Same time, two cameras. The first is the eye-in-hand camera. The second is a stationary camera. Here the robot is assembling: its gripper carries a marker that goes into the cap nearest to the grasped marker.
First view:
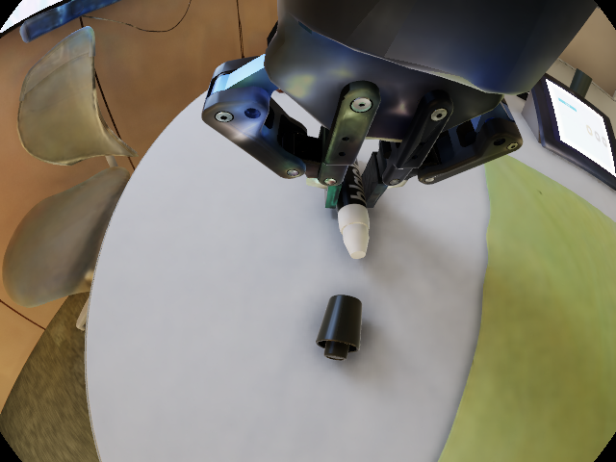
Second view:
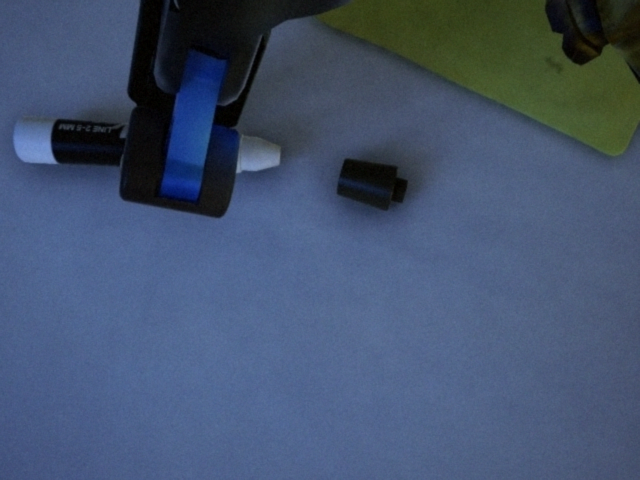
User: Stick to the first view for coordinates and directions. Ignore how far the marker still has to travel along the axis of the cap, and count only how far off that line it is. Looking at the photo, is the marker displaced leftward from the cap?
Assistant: No

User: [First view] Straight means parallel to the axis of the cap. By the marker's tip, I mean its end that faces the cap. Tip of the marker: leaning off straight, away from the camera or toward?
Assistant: Away

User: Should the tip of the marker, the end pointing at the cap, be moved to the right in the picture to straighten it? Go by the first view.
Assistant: No

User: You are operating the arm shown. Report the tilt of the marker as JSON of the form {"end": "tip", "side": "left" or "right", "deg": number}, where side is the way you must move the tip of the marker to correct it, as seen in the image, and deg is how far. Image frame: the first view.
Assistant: {"end": "tip", "side": "left", "deg": 13}

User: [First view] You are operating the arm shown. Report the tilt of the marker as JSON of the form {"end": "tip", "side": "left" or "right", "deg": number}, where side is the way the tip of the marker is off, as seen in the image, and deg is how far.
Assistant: {"end": "tip", "side": "right", "deg": 13}
